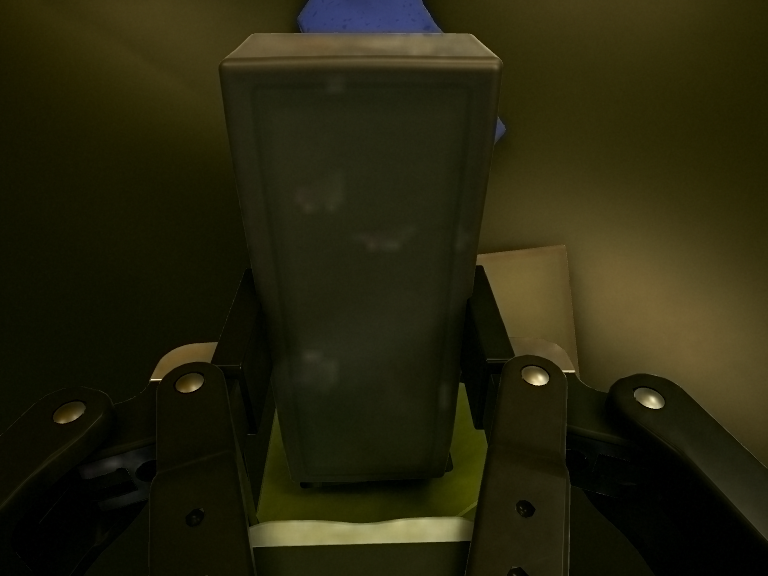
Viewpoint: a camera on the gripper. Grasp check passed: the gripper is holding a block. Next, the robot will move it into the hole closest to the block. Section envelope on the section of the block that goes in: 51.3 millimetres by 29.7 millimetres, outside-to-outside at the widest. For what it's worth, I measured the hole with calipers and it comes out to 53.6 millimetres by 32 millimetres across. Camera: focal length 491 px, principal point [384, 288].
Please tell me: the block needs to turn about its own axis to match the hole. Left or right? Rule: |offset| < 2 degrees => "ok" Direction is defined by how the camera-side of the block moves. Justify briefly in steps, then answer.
Across its leading end, its midline runs from [295, 446] to [439, 443]
Matched to the hole, that would run from [295, 447] to [438, 442]
So it's rolled about 1° left
=> ok
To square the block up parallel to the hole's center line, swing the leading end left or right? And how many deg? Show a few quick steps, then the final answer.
Leading end at [367, 444]
50 mm back along its center line: [366, 337]
If it were straight, that would be at [345, 332]
The difference has a component of 19.9 px right
At about 3.46 px/mm, that's 19.9 / 3.46 = 5.8 mm
Its back end leans asin(5.8 / 50) = 7° that way, so its leading end points left
=> right, 7 degrees
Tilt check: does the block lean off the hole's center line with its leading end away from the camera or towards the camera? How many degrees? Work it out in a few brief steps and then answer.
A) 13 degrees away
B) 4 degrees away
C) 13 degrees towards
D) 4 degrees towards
If it were straight, the block would be seen about 40° from end-on
It's seen about 36° from end-on
Its back end leans 40 - 36 = 4° towards the camera, so its leading end points away from the camera
=> B
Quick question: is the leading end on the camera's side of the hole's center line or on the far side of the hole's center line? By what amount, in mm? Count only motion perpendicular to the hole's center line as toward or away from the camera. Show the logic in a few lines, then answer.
Leading end at [367, 444], hole at [375, 442]
Gap along the axis ≈ 8.8 mm
Pushed straight in, it lands at [371, 461]
Its miss has a component of 17.1 px towards the camera
Scale that way ≈ 2.25 px/mm
Offset = 17.1 / 2.25 = 7.6 mm
=> camera's side, 7.6 mm
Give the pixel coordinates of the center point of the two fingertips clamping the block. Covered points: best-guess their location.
[366, 290]
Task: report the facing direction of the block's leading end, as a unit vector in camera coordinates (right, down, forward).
[-0.01, 0.81, 0.59]
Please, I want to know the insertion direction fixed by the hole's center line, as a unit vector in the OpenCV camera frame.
[0.11, 0.83, 0.55]
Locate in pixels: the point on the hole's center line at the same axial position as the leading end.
[371, 426]
